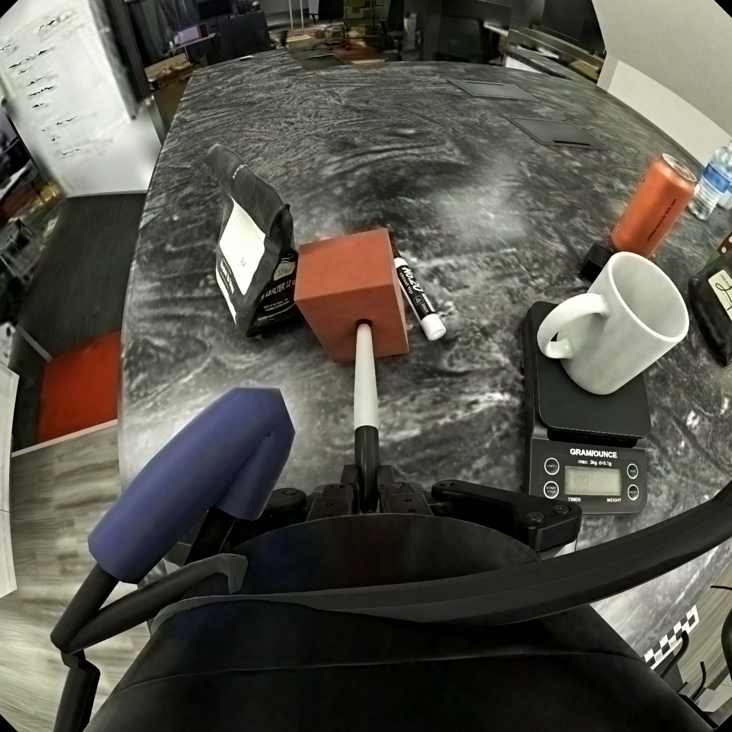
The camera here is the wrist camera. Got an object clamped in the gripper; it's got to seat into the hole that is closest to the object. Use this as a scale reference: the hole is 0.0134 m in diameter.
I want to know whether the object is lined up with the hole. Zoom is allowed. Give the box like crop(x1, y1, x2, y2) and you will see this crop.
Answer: crop(310, 300, 410, 400)
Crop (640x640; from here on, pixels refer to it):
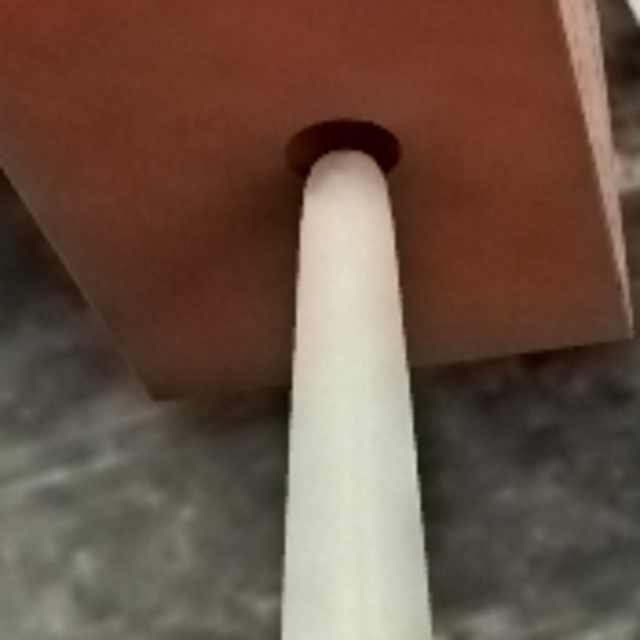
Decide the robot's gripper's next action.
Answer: Tilt the object's tail end 14° away from the camera, pivoting on its leading end. Then slide it straight in.
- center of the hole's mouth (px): (342, 153)
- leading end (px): (345, 167)
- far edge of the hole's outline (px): (344, 185)
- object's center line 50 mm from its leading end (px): (353, 511)
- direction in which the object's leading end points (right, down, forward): [-0.02, -0.75, 0.66]
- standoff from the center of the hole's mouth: 2 mm
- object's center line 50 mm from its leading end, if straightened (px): (361, 576)
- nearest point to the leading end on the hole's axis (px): (343, 165)
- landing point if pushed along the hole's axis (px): (345, 154)
